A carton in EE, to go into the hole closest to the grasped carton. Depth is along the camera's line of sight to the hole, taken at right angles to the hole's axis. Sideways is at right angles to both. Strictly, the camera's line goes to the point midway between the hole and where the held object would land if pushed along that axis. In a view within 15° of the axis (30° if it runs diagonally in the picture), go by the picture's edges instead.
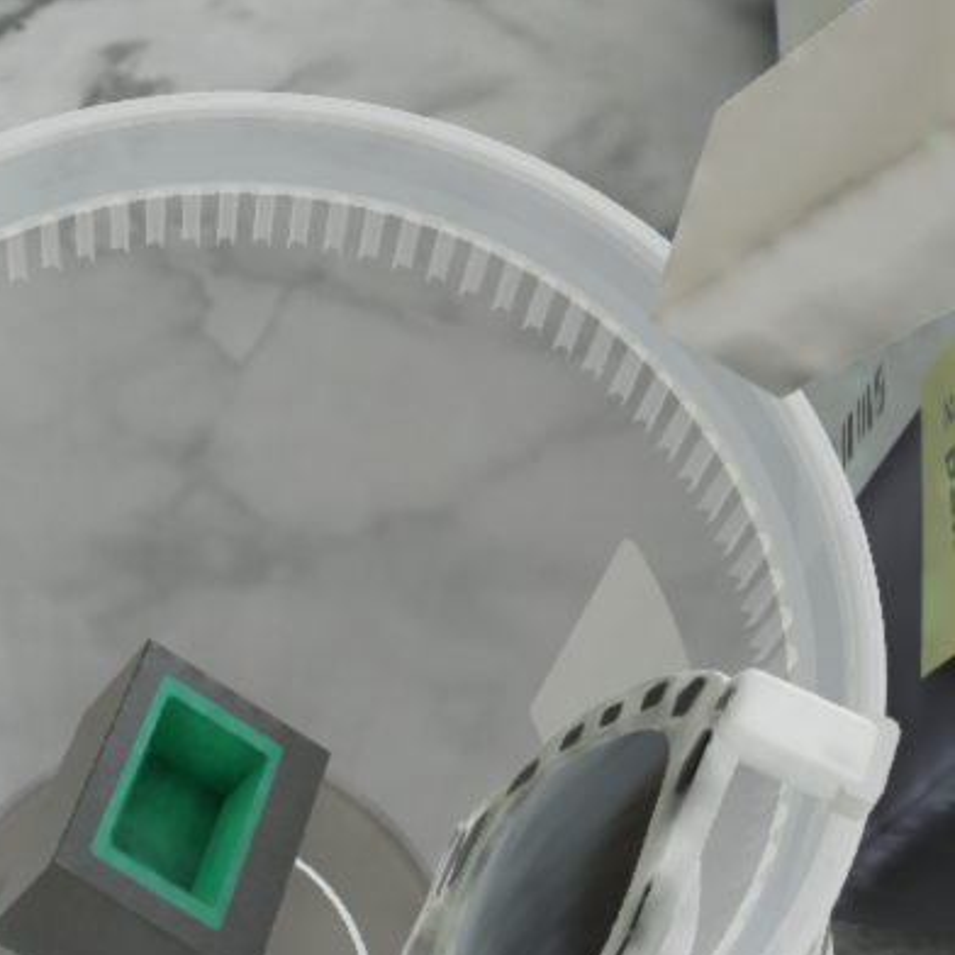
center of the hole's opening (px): [190, 797]
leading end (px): [746, 252]
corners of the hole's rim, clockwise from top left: [169, 692], [269, 755], [213, 909], [106, 842]
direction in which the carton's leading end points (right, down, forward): [-0.31, 0.32, 0.90]
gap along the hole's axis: 110.5 mm
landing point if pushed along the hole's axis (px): [192, 795]
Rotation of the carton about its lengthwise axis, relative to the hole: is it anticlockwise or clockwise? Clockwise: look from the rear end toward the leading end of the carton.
anticlockwise
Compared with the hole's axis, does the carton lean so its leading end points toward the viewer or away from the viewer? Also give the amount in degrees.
away, 18°
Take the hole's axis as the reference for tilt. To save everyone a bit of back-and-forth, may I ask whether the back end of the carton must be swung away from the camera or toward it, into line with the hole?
Away
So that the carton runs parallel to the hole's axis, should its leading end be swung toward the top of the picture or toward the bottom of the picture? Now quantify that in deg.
down, 9°
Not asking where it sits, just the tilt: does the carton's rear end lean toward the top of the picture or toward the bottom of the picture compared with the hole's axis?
down
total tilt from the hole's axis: 19°
